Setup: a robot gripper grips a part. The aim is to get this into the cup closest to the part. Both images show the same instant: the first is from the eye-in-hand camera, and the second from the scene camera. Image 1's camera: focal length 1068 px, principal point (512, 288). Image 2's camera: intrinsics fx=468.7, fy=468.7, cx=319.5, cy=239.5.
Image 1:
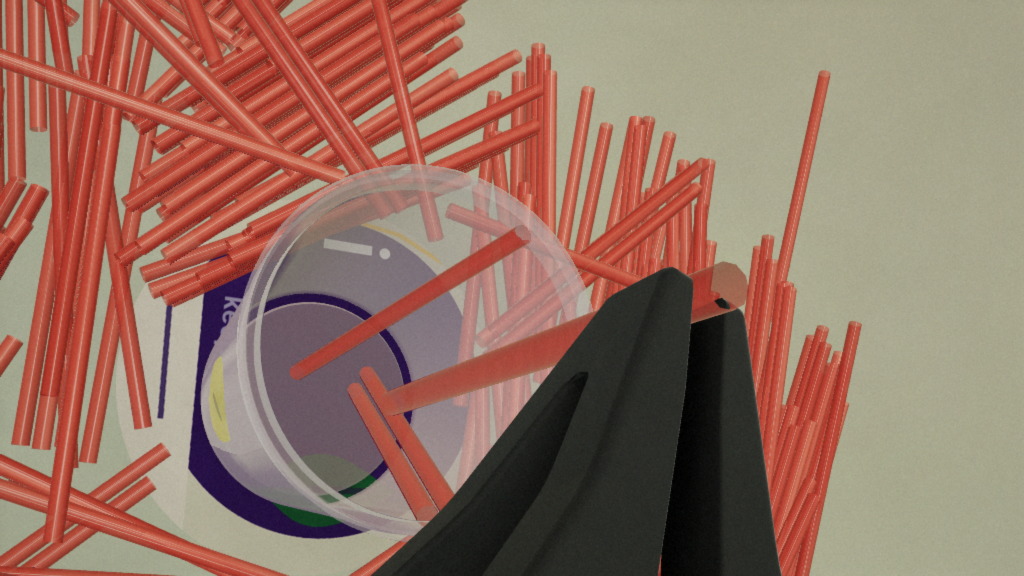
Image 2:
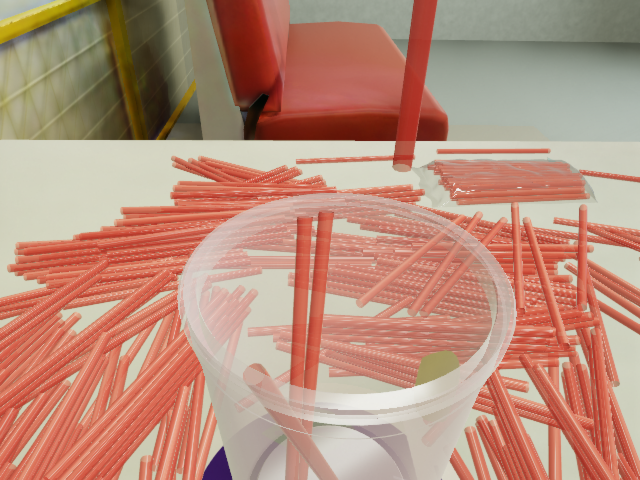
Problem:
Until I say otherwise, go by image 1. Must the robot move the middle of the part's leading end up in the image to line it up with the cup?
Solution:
yes

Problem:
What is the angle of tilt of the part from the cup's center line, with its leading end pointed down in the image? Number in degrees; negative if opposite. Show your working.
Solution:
Leading end at (391, 403)
50 mm back along its center line: (477, 373)
If it were straight, that would be at (479, 376)
The difference has a component of 3.3 px up in the image
At about 5.79 px/mm, that's 3.3 / 5.79 = 0.6 mm
Its tail end leans asin(0.6 / 50) = 1° that way, so its leading end points down in the image
Answer: 1

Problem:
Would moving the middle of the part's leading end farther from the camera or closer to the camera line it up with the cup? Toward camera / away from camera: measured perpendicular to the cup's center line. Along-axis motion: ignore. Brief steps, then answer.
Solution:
Image 1: leading end at (391, 403), cup at (433, 347)
Image 2: leading end at (401, 167), cup at (345, 271)
Let g be the gap along the axis, d the offset away from image 1's camera, and s the offset downward in image 1
s ≈ 8.7 mm
In image 1 it looks -12.8 mm out along the axis: 0.36 g + 0.93 d - 0.04 s = -12.8
In image 2 it looks 30.9 mm out along the axis: 0.78 g - 0.34 d + 0.52 s = 30.9
Solving: g = 23.9 mm, d = -22.7 mm
Answer: farther
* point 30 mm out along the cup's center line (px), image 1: (479, 327)
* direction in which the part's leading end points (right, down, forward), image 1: [-0.40, 0.20, 0.90]
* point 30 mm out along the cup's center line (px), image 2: (351, 177)
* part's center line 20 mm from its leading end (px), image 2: (411, 99)
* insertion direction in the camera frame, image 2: [-0.02, 0.82, 0.57]
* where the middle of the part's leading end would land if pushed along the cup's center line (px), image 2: (392, 236)
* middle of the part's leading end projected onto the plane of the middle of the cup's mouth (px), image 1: (361, 412)
